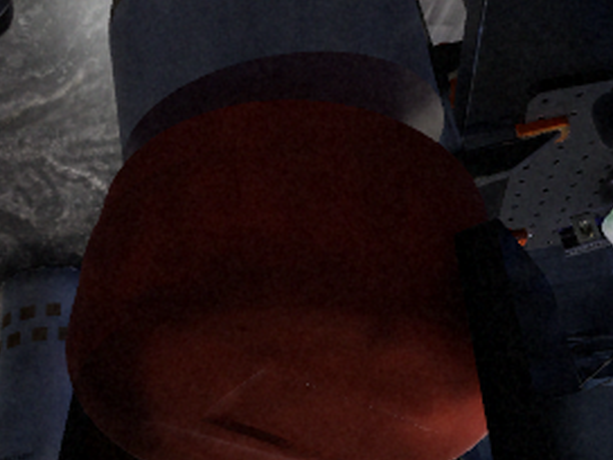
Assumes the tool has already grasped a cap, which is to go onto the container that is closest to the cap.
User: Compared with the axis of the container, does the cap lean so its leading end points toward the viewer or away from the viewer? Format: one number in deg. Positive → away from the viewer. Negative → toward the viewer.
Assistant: 15.1
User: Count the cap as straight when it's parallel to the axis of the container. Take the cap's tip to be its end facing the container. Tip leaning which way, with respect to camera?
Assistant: Away from the camera.
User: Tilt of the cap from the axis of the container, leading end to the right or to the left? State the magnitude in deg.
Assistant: right, 8.2°
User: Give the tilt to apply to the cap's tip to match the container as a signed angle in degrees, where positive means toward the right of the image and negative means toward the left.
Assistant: -8.2°
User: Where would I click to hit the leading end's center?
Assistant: (293, 242)
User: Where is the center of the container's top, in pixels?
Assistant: (286, 155)
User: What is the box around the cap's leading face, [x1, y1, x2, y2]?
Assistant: [103, 97, 486, 345]
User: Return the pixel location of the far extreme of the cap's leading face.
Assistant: (305, 346)
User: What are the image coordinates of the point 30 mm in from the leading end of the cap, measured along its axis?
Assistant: (290, 390)
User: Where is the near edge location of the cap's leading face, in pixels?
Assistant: (278, 97)
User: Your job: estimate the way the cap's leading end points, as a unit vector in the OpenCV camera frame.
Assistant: [0.02, -0.66, 0.75]
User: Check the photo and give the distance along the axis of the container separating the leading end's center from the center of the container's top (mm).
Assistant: 19.1 mm
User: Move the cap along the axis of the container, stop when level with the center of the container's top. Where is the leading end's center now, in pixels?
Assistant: (279, 156)
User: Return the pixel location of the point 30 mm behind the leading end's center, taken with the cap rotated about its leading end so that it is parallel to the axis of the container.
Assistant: (320, 406)
